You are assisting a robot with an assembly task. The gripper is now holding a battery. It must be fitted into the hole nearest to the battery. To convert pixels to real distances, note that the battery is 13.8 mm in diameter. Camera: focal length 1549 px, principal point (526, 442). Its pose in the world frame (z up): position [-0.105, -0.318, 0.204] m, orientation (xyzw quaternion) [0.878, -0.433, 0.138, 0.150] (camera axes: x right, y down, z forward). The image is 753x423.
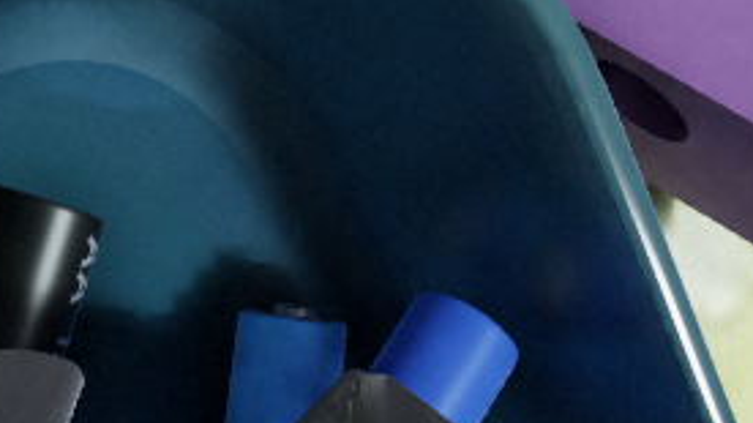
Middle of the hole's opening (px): (637, 101)
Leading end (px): (474, 316)
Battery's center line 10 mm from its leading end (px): (430, 386)
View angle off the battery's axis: 70 deg
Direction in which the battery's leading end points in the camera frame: [0.48, -0.82, 0.30]
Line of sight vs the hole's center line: 71 deg
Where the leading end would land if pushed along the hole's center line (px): (639, 95)
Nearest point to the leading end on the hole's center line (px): (474, 320)
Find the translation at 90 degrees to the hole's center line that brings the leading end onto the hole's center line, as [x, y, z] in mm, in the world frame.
[0.0, -0.9, -1.9]
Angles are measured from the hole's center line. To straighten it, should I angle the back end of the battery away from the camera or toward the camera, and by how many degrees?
Away from the camera, 11 degrees
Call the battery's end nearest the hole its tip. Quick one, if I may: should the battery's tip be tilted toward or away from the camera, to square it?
Toward
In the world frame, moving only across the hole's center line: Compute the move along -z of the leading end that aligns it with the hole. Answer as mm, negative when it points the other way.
+1.9
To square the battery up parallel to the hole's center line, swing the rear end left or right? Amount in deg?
Left, 5 deg
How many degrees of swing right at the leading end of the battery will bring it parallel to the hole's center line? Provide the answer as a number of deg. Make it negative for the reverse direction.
+5
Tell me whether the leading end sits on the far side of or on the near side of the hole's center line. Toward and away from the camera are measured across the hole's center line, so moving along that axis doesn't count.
Near side
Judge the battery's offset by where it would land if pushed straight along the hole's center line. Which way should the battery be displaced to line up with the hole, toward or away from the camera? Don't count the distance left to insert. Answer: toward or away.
away
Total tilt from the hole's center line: 12 deg
